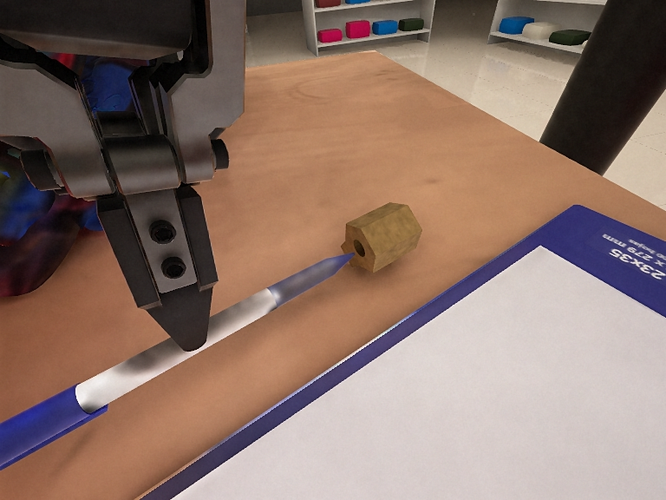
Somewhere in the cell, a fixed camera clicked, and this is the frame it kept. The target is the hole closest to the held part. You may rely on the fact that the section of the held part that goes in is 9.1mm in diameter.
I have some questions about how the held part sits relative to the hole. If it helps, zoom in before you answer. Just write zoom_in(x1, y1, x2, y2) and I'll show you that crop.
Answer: zoom_in(280, 210, 390, 320)
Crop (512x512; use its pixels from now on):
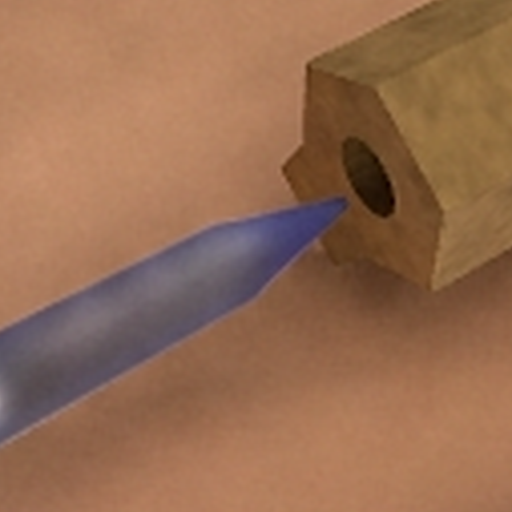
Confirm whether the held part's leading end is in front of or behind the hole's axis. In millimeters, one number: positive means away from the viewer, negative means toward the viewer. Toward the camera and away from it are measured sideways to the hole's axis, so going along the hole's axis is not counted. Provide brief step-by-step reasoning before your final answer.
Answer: Leading end at (344, 202), hole at (367, 177)
Gap along the axis ≈ 5.7 mm
Pushed straight in, it lands at (386, 180)
Its miss has a component of 15.1 px toward the viewer
Scale that way ≈ 3.71 px/mm
Offset = 15.1 / 3.71 = 4.1 mm
Answer: -4.1
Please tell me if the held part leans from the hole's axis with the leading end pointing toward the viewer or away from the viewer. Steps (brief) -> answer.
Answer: If it were straight, the held part would be seen about 67° from end-on
It's seen about 59° from end-on
Its rear end leans 67 - 59 = 8° toward the viewer, so its leading end points away from the viewer
Answer: Away
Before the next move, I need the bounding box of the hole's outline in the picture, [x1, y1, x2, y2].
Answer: [340, 135, 395, 218]
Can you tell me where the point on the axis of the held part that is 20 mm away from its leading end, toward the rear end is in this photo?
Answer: (198, 281)
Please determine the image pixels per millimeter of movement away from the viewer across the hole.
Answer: 3.6
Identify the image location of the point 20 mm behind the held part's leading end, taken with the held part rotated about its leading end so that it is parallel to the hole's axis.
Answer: (190, 284)
